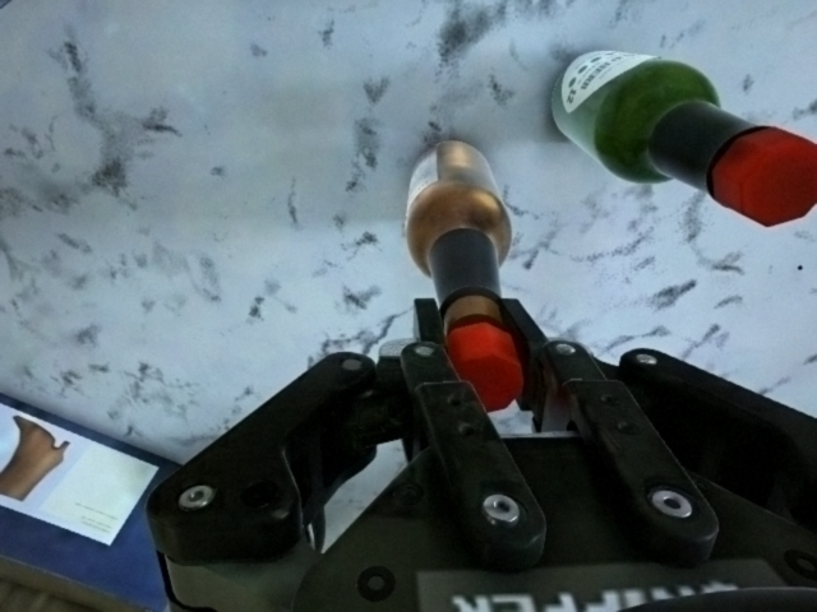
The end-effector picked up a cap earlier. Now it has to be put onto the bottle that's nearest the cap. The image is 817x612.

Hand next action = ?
Tilt the cap's back end 5° left and 3° towards the camera, pivoting on its leading end. Move the cap 1.0 mm right and 2.1 mm away from the camera. Then guide it straight on.
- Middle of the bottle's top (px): (476, 339)
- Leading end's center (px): (475, 354)
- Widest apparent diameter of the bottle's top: 62 px
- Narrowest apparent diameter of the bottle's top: 50 px
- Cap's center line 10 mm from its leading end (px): (481, 376)
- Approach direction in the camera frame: [0.04, -0.50, 0.86]
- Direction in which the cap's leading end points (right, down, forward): [-0.07, -0.54, 0.84]
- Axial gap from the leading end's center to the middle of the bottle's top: 10.9 mm
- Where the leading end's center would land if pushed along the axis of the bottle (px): (472, 335)
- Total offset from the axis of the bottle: 2.3 mm
